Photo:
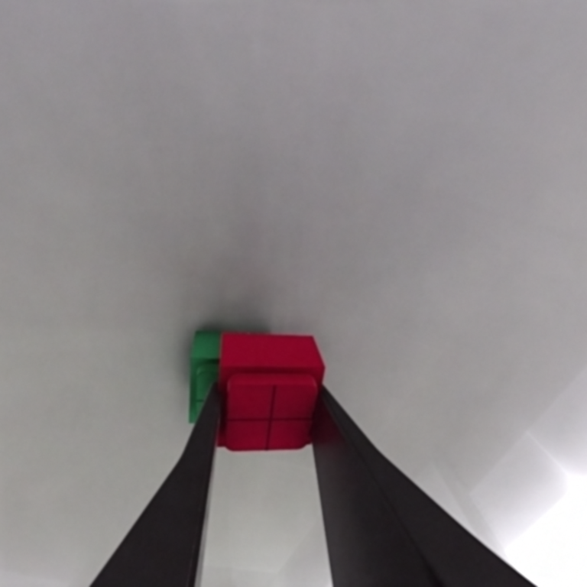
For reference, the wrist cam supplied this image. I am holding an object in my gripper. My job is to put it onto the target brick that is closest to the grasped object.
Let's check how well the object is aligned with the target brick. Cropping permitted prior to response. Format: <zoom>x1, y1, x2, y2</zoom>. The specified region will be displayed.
<zoom>160, 240, 400, 480</zoom>
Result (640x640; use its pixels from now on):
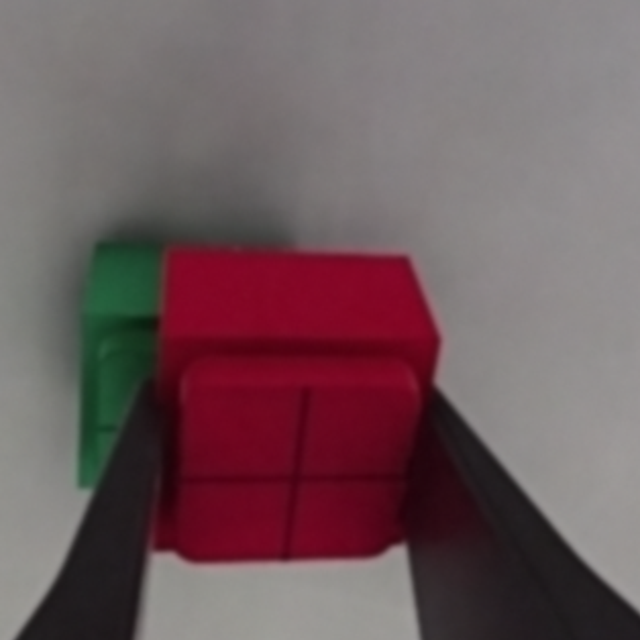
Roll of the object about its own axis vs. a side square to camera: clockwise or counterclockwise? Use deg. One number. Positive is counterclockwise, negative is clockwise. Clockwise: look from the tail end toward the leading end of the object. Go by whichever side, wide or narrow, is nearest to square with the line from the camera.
-11.1
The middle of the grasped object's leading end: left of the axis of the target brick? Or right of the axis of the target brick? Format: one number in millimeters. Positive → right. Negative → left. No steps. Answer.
12.7
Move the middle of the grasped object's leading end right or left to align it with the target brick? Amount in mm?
left, 12.7 mm
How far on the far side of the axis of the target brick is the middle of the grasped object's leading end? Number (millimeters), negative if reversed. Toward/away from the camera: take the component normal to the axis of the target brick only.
-13.2
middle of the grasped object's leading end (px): (279, 352)
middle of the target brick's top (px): (191, 429)
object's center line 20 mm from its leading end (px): (292, 454)
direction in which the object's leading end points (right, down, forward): [-0.15, -0.40, 0.90]
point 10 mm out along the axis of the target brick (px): (191, 481)
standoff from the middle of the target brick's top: 1.5 mm
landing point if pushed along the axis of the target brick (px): (278, 345)
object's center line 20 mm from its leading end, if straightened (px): (293, 457)
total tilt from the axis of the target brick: 1.3°
